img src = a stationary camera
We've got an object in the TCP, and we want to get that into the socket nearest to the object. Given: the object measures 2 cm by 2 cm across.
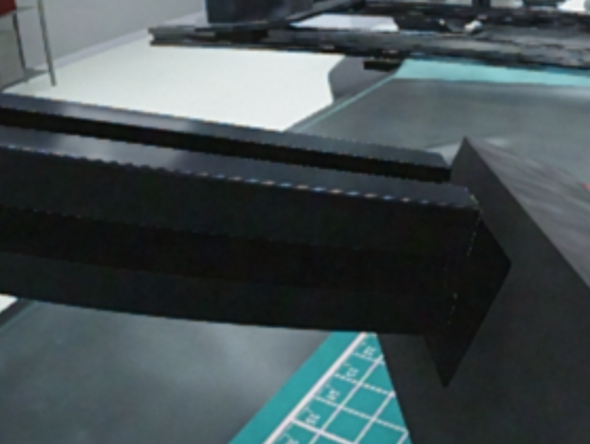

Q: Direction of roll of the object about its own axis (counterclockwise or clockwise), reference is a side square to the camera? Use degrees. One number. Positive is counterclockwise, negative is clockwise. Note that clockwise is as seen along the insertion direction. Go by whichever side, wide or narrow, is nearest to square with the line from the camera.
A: -27.4
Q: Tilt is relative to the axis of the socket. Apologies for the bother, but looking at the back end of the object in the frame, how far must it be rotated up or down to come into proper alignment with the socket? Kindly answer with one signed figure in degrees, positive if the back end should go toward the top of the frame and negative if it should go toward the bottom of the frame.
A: +8.8°
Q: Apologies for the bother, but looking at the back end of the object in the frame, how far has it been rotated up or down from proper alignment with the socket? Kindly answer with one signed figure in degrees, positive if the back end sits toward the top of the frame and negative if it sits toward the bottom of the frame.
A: -8.8°
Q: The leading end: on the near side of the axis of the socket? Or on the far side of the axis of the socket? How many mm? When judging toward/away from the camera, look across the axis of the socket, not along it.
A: 2.1 mm to the near side
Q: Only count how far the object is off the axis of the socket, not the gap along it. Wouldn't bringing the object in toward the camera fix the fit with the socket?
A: No
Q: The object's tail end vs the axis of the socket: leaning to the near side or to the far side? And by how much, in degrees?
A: 5.1° to the far side
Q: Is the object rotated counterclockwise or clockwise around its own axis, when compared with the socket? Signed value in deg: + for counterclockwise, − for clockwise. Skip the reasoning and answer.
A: 1.1
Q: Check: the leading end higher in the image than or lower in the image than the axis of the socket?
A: Higher
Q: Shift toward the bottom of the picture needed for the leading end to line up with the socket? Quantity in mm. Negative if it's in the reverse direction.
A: 6.1
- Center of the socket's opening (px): x=453, y=286
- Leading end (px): x=441, y=240
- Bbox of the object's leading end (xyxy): [411, 151, 481, 339]
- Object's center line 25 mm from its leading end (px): x=265, y=223
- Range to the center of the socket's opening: 9.1 cm
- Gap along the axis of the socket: 4.6 mm
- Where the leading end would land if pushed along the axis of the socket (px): x=468, y=247
